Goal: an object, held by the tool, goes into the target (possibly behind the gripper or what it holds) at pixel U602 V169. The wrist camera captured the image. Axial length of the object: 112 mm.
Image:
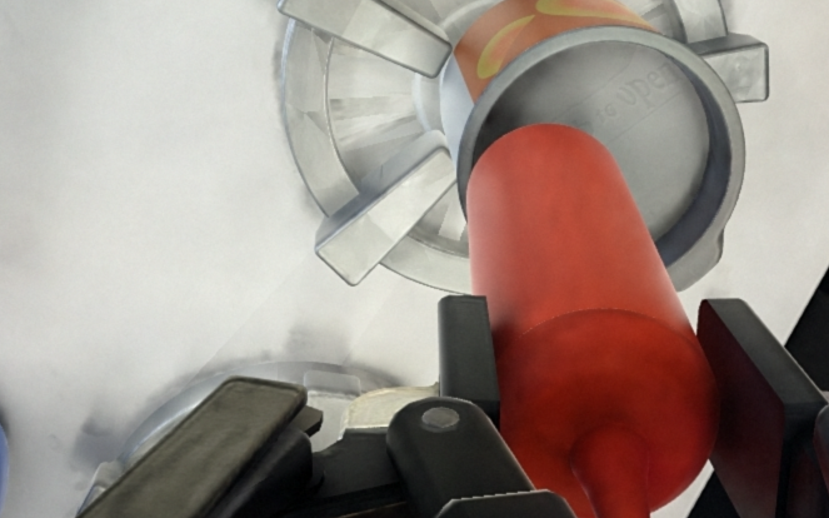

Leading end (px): [544, 195]
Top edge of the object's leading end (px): [547, 121]
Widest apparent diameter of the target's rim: 261 px
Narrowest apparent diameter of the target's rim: 238 px
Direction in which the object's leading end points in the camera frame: [0.02, -0.32, 0.95]

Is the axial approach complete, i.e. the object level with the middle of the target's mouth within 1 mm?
No
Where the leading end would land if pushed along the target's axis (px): [537, 182]

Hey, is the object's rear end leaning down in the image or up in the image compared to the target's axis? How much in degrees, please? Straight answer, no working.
Down, 2°

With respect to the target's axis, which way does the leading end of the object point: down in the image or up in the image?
Up

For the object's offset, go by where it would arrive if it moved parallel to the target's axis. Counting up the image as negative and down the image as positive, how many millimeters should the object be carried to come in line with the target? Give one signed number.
-2.8 mm

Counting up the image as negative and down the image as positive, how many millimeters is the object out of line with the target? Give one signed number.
+2.8 mm

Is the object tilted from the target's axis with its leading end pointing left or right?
Right

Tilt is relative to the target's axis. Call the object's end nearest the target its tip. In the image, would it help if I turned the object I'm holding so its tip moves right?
No
